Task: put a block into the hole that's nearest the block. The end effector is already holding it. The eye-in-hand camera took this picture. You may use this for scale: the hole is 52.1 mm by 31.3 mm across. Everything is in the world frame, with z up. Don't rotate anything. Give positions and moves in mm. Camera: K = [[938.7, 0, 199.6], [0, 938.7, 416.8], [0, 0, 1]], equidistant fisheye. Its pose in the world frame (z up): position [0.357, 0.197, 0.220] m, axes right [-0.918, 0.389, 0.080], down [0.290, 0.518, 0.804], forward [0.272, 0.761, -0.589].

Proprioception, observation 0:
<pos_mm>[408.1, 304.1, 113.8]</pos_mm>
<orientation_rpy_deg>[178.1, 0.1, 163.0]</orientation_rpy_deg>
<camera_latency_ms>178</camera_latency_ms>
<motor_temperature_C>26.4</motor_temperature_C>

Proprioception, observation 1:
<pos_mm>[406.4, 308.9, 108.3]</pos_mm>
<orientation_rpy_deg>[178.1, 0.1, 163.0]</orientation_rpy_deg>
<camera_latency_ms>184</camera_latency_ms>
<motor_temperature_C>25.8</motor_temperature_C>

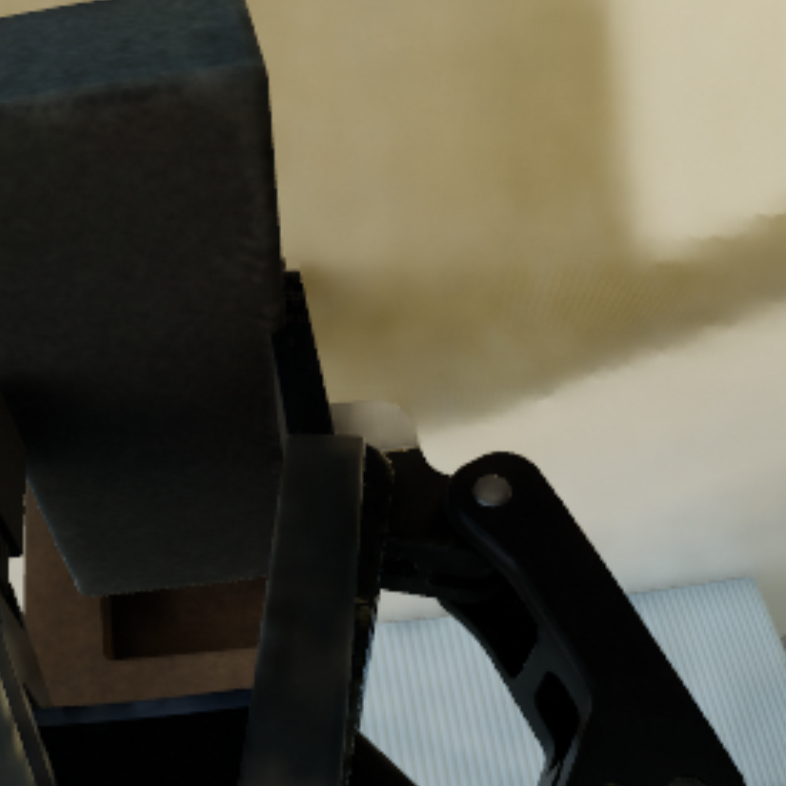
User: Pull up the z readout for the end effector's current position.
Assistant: 108.3
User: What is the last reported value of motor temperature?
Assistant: 25.8 C
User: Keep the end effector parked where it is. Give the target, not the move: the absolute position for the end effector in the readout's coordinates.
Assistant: [406.4, 308.9, 108.3]
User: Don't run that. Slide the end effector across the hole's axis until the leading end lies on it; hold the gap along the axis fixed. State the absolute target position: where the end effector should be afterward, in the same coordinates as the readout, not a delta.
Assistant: [405.3, 309.3, 110.5]
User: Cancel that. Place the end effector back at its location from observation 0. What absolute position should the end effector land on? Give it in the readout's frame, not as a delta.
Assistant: [408.1, 304.1, 113.8]
